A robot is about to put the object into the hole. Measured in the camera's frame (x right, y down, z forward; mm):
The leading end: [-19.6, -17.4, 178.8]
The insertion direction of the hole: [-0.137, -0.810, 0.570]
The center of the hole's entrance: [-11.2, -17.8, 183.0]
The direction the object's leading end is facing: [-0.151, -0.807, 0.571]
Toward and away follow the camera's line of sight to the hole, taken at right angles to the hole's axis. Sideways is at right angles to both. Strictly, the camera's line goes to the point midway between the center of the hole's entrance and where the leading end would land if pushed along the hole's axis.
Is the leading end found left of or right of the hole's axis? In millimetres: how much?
Left, 8.6 mm
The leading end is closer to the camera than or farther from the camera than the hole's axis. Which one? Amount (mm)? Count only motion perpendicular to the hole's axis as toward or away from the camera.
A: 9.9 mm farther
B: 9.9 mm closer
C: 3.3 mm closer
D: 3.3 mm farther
C
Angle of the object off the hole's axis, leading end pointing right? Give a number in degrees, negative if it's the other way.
-1
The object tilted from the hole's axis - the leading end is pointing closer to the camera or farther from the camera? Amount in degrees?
0°
